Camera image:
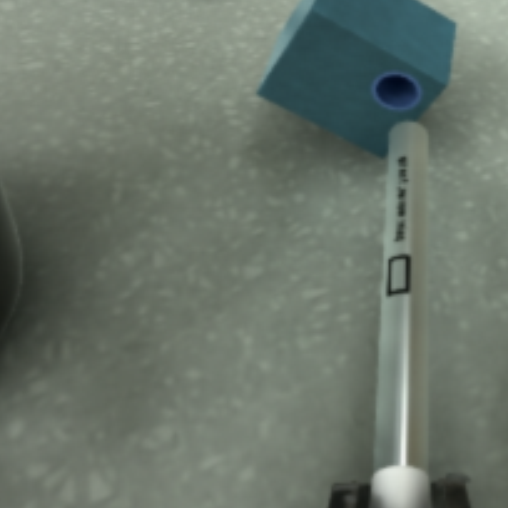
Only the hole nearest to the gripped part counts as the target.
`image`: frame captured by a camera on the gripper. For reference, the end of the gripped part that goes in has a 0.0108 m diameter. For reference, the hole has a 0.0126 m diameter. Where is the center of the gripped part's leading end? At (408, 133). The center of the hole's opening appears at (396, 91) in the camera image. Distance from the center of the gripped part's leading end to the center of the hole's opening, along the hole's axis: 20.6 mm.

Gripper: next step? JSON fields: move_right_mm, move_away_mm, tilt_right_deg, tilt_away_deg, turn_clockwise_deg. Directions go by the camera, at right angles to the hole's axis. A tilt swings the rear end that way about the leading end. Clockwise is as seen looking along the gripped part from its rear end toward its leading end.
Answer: {"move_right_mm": -5.6, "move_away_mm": 3.4, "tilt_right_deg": -6, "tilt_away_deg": 1, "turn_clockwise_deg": 0}
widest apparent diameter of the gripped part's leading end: 38 px
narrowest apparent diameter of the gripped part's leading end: 28 px
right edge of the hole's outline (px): (417, 95)
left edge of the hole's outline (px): (376, 87)
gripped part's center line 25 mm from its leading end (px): (407, 198)
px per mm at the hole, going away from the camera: 2.5
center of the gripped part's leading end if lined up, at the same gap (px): (387, 138)
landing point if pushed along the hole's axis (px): (416, 86)
